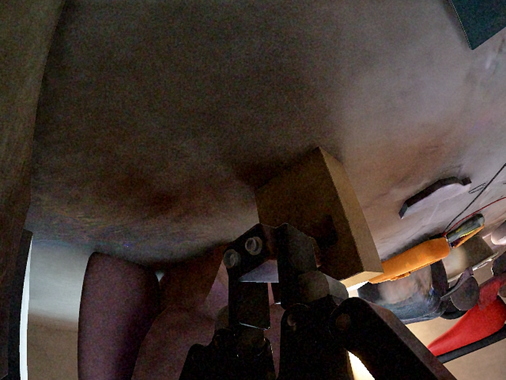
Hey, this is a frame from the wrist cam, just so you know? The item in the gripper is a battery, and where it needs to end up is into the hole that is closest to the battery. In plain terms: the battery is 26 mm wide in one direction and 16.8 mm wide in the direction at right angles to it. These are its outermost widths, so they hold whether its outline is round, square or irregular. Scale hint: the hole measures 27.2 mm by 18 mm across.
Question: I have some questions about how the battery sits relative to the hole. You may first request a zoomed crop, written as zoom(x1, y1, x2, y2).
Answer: zoom(190, 180, 370, 360)
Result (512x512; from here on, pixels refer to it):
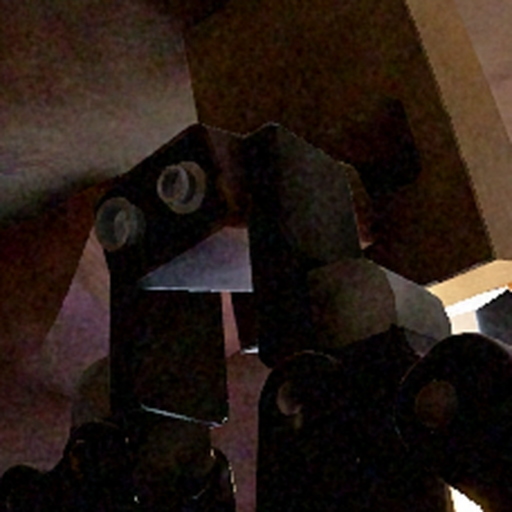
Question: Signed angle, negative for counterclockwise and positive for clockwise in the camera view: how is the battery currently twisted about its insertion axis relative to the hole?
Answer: -8°
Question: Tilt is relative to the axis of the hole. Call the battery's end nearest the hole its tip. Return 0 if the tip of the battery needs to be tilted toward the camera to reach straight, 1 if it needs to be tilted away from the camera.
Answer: 0
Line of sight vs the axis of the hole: 34°
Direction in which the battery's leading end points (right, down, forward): [0.67, 0.28, 0.69]
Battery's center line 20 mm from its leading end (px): [255, 221]
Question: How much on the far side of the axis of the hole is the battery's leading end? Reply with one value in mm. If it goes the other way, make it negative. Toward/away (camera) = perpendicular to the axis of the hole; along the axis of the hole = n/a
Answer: 3.5
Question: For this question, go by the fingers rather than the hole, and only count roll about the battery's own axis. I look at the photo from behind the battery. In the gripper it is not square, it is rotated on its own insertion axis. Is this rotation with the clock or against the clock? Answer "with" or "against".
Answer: against
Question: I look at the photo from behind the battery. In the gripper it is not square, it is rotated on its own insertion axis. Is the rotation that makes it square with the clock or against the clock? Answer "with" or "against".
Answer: with
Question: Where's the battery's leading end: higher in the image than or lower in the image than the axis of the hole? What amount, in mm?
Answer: Lower, 14.3 mm
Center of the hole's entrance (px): [354, 162]
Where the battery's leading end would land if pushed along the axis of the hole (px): [323, 230]
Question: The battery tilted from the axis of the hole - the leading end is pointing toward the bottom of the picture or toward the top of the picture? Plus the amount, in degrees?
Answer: Up, 1°
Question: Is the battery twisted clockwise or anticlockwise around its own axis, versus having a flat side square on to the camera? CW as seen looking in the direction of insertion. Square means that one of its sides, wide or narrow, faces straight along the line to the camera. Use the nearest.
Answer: Anticlockwise
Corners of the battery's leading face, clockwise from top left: [253, 222], [352, 158], [387, 235], [280, 296]
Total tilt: 4°
